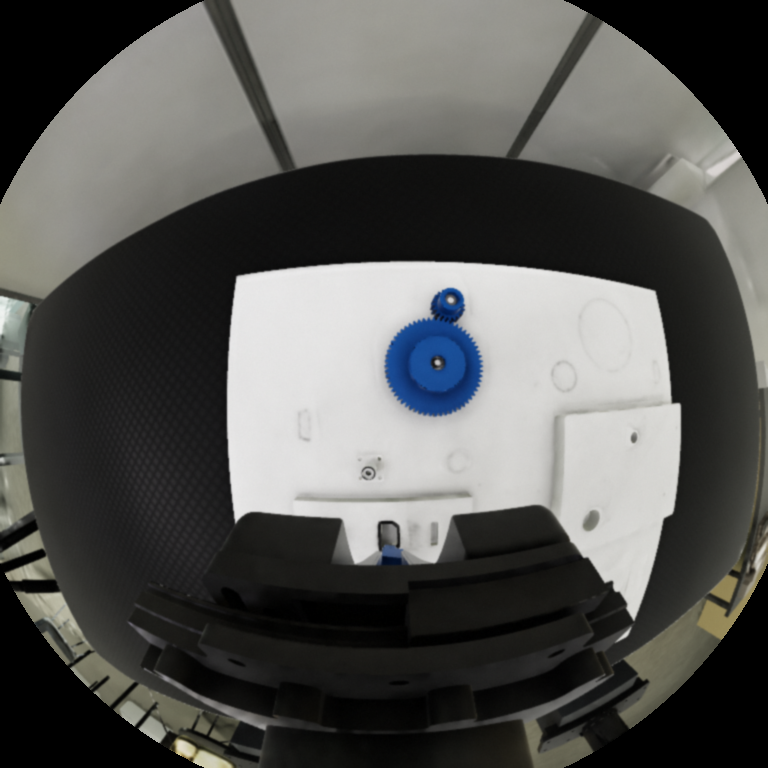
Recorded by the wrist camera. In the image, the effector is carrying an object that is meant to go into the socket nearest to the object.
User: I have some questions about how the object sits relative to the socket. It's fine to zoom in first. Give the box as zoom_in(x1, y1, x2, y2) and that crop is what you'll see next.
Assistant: zoom_in(330, 500, 430, 600)
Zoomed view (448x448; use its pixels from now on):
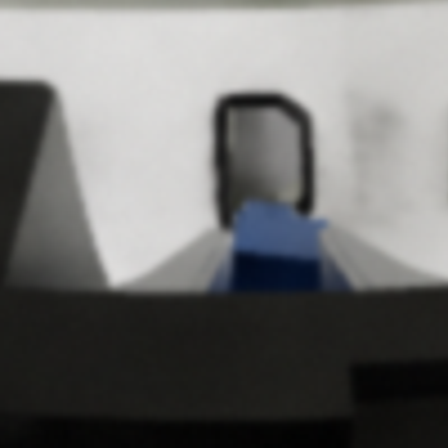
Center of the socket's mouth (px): [266, 164]
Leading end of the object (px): [270, 259]
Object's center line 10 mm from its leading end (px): [271, 287]
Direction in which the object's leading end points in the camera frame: [0.01, 0.22, 0.98]
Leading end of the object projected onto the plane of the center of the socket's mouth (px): [269, 206]
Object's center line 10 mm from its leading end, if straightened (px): [271, 296]

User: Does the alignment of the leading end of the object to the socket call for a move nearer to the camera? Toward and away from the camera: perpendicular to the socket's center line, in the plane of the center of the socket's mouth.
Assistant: Yes

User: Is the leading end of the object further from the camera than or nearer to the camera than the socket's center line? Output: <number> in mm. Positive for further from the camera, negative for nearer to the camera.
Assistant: +7

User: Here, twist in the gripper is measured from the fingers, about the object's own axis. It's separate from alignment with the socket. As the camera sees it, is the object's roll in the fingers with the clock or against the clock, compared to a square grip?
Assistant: with the clock

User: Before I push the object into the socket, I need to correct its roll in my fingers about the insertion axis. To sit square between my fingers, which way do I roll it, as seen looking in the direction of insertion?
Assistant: Counterclockwise

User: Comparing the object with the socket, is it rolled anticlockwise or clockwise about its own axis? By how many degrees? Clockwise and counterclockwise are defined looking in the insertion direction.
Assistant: 9° clockwise

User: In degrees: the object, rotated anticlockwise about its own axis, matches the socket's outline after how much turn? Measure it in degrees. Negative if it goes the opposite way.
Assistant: +9

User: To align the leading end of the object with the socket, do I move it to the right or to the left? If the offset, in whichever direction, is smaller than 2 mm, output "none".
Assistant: none

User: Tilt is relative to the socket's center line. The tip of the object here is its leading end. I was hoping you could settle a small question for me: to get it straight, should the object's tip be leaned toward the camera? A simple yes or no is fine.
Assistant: Yes
